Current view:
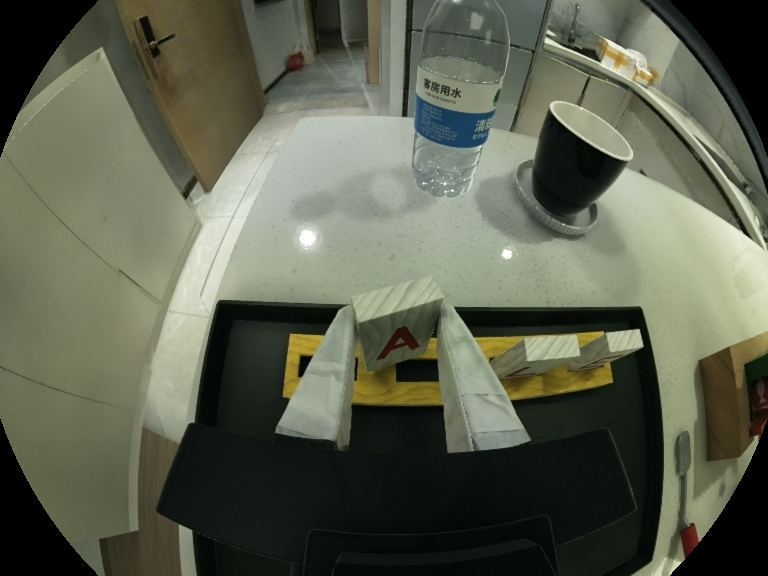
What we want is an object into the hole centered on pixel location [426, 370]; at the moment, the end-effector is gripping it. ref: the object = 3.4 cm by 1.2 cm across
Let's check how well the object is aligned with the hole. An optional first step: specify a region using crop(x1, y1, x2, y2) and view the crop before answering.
crop(230, 220, 480, 470)
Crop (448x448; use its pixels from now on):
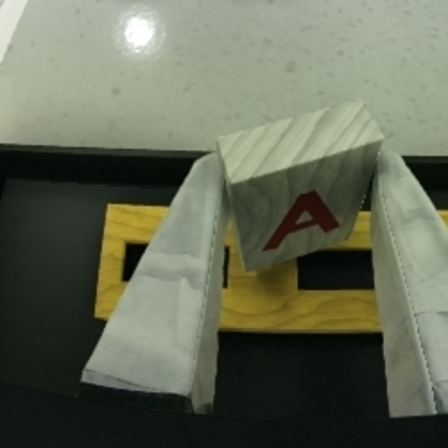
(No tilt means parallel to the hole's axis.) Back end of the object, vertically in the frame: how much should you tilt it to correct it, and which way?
8°, down
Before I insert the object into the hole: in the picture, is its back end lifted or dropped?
Lifted
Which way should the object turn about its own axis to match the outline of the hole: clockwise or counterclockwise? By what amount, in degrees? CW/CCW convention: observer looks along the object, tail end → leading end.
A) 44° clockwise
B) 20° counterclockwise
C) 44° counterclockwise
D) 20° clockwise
D
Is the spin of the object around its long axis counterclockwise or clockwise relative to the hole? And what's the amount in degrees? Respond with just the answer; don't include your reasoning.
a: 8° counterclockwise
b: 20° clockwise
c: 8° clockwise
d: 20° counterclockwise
d
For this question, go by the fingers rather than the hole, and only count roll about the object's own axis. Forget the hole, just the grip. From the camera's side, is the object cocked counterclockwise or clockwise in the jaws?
counterclockwise
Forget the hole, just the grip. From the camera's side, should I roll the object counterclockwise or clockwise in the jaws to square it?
clockwise
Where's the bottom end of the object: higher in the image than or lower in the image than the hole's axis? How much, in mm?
7.3 mm higher
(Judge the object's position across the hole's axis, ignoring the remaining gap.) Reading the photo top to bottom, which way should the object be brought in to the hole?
Toward the bottom
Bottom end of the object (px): (292, 239)
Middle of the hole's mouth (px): (351, 269)
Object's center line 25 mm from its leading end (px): (295, 203)
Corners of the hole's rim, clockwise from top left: (296, 247), (404, 247), (406, 289), (295, 290)
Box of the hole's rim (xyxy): [295, 247, 406, 290]
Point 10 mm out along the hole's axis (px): (356, 263)
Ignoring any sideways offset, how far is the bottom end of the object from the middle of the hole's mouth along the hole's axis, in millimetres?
Unclear from nearly end-on: roughly 2 to 19 mm. A side view would settle it.
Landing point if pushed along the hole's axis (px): (291, 248)
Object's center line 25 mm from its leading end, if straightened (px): (295, 216)
